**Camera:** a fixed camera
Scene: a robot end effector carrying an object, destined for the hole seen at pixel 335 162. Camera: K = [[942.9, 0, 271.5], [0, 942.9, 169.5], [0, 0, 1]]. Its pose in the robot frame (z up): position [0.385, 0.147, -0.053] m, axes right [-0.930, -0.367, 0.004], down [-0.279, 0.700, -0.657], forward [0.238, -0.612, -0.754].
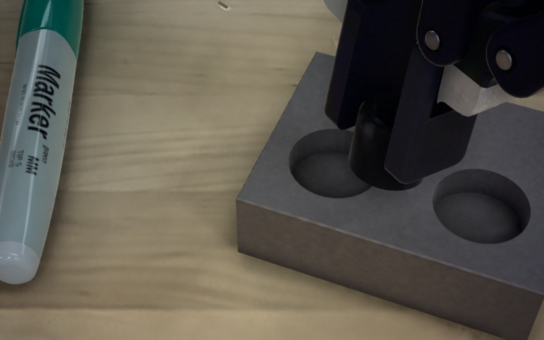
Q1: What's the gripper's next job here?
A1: Swing the object's top 5° to the left and 8° nearer to the camera, pivoting on its lower end. Shift the object 14 mm to the left and 10 mm further from the camera. Then push it straight in.

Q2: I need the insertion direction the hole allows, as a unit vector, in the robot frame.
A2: [0.00, 0.00, -1.00]

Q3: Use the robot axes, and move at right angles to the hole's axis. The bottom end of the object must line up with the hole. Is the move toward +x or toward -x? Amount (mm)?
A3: +x, 16 mm

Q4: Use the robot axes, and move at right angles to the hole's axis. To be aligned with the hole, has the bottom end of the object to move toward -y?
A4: yes
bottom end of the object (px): (387, 164)
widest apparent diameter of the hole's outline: 94 px
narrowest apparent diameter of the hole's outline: 69 px
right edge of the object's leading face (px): (426, 171)
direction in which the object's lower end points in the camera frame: [-0.11, 0.74, 0.66]
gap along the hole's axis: 13 mm
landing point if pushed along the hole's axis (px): (382, 196)
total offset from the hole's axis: 17 mm
